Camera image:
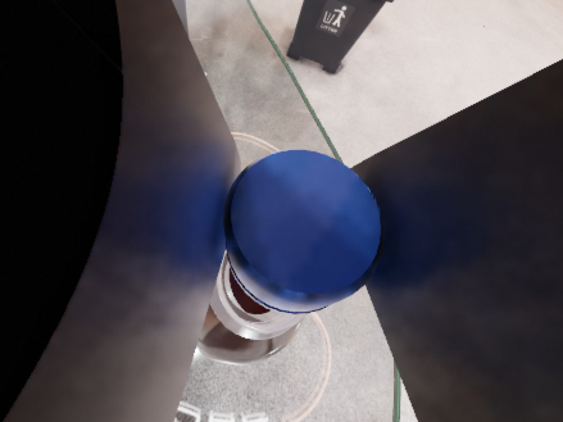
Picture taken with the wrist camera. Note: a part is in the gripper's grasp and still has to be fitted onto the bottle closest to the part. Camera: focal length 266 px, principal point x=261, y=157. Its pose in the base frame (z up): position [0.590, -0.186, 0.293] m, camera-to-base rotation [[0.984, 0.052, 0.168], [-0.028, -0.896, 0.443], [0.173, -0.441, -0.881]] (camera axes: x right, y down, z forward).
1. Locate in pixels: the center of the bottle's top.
x=271, y=271
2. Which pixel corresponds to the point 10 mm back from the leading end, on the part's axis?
x=297, y=227
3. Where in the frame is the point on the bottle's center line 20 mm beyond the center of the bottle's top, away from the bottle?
x=294, y=264
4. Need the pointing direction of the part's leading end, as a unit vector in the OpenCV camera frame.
[-0.05, 0.54, 0.84]
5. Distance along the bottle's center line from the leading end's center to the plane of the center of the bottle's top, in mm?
Can't tell exactly from nearly end-on: roughly 3 to 14 mm. A side view would help.
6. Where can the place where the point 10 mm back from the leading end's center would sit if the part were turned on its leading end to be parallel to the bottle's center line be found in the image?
x=303, y=232
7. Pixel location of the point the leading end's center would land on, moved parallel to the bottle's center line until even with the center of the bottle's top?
x=283, y=244
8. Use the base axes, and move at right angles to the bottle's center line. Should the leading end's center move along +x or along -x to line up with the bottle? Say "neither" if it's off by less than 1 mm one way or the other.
-x
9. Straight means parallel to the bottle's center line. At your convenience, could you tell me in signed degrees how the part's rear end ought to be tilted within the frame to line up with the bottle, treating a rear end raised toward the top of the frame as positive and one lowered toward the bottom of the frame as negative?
-6°
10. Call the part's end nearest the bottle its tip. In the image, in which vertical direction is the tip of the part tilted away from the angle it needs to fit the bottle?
Down
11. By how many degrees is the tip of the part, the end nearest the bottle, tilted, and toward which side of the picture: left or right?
7° to the right
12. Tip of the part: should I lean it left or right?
Left.
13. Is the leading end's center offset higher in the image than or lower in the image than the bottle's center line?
Higher
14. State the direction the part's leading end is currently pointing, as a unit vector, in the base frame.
[0.12, -0.11, -0.99]
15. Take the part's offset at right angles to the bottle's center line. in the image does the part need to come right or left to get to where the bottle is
left
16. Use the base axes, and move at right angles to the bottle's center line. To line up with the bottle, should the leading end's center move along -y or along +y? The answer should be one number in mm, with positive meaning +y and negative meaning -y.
-6.5
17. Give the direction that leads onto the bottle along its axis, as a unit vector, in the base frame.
[0.00, 0.00, -1.00]
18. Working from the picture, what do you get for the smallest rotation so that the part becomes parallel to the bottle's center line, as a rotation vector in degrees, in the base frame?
[6, 7, 0]
